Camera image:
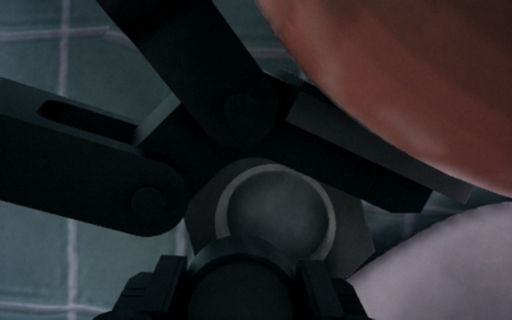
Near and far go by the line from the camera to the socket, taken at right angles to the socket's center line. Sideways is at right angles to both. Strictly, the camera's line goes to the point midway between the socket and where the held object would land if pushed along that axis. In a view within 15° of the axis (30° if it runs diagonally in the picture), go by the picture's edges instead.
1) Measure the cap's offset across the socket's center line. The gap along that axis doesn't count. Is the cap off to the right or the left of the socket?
It's off to the left.

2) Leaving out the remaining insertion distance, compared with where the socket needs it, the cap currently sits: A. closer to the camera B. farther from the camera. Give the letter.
B

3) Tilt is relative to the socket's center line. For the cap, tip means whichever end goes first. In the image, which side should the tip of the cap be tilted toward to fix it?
Right

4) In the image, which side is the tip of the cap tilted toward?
Left
